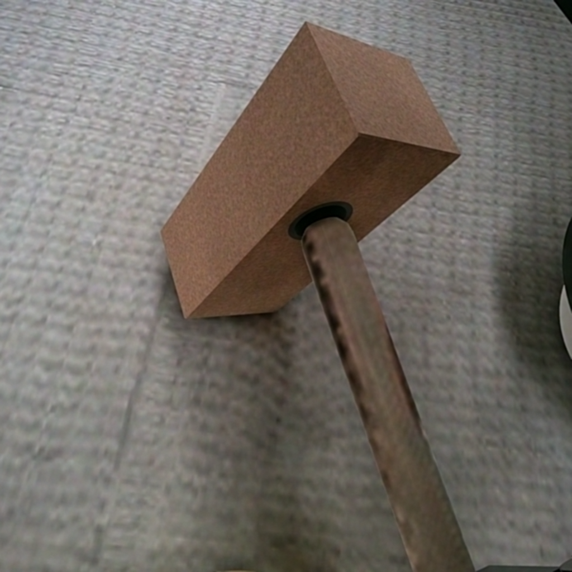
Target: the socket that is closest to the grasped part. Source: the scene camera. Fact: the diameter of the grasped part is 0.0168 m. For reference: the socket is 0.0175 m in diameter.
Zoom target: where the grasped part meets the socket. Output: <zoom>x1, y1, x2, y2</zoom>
<zoom>220, 140, 500, 420</zoom>
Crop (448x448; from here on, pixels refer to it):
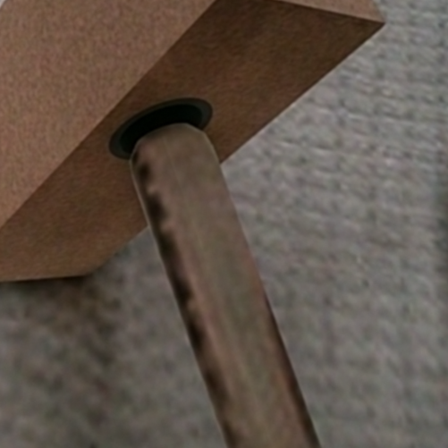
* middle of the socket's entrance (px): (160, 130)
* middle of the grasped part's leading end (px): (163, 136)
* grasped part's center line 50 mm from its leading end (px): (249, 380)
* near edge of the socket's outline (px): (153, 111)
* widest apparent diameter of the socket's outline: 89 px
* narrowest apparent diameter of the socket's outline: 39 px
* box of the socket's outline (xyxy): [119, 104, 202, 154]
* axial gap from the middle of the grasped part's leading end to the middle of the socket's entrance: 0.0012 m
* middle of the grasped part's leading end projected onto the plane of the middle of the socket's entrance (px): (161, 131)

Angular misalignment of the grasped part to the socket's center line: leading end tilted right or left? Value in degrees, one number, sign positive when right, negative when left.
3

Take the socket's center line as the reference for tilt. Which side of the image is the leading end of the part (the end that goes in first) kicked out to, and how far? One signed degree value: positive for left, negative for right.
-3°

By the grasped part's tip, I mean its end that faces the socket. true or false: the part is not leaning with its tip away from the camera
true
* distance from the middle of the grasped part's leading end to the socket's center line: 0.0004 m
